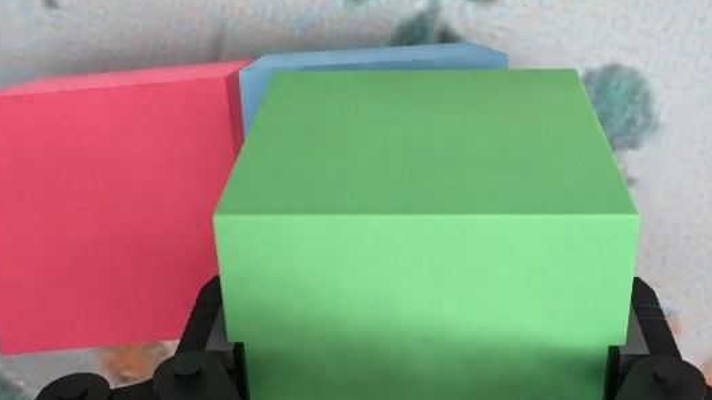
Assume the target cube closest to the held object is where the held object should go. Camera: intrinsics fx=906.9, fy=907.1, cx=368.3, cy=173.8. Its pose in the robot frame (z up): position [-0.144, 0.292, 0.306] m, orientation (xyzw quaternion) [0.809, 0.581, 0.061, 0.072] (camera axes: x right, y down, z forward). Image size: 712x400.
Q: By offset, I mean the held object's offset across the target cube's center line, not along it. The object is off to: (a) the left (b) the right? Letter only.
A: b
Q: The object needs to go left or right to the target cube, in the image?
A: Left
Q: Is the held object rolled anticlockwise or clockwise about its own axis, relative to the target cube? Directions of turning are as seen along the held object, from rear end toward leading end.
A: Clockwise
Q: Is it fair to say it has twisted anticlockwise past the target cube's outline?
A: No
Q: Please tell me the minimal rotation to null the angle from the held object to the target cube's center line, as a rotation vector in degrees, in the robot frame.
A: [-9, -14, 0]
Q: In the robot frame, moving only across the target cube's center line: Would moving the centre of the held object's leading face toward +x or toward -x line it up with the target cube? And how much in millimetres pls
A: -x, 2.6 mm
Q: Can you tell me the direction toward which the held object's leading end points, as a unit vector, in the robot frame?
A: [-0.24, 0.15, -0.96]
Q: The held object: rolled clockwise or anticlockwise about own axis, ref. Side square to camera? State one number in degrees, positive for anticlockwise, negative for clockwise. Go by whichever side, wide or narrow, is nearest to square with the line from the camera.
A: 0
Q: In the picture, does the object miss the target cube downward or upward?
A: It misses upward in the picture.
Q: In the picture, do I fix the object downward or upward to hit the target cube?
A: Fix it downward in the picture.
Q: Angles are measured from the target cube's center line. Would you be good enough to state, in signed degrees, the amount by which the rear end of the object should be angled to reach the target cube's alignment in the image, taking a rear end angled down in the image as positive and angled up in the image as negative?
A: -16°
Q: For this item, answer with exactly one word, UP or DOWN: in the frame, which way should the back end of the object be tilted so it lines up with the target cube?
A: UP
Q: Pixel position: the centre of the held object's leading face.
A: [423, 200]
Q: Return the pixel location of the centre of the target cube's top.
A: [380, 193]
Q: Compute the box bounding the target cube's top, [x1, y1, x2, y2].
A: [236, 51, 517, 326]
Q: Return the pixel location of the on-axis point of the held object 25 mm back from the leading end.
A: [423, 252]
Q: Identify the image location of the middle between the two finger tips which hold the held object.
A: [424, 290]
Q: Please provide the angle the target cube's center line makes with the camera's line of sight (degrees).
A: 12 deg
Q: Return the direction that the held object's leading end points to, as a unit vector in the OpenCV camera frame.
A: [0.05, -0.45, 0.89]
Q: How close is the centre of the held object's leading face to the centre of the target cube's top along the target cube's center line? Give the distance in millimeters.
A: Hard to tell when looking along the axis: about 0 to 20 mm. A side view would help.
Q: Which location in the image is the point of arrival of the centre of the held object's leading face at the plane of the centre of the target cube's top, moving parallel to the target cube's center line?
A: [420, 189]
